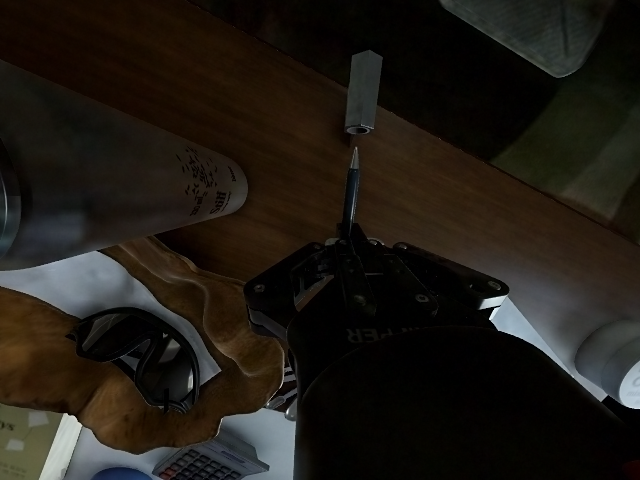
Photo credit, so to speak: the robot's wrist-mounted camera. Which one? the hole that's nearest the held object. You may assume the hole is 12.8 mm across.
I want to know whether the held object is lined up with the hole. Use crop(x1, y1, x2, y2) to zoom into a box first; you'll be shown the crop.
crop(300, 90, 400, 190)
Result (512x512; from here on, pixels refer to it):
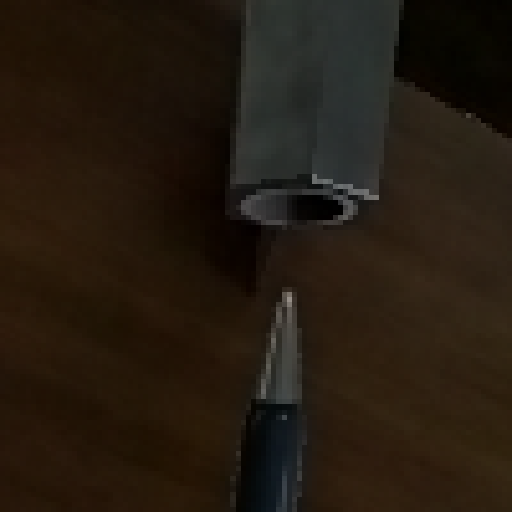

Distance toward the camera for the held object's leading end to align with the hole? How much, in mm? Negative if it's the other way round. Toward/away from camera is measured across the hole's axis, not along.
1.7

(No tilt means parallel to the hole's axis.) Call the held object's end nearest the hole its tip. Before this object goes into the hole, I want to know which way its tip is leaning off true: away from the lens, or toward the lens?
Toward the lens

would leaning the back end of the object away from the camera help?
no
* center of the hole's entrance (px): (297, 208)
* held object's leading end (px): (288, 286)
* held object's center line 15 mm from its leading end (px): (276, 399)
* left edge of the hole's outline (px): (250, 207)
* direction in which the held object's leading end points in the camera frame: [0.03, -0.88, -0.48]
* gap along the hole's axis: 9.3 mm
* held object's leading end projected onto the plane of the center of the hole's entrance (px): (297, 212)
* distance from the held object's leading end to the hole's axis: 1.7 mm
